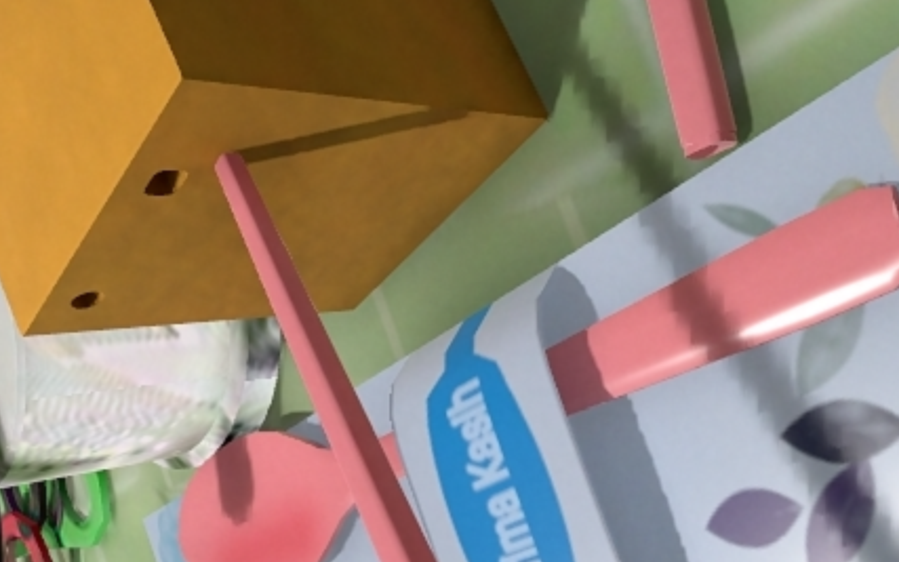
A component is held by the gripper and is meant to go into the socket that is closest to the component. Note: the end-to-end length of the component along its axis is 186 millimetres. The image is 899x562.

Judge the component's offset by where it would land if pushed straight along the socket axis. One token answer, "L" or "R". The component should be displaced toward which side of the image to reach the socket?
L
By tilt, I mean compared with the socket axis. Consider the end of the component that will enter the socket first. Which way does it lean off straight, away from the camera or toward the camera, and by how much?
Away from the camera, 6°
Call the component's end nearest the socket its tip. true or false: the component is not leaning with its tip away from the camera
false
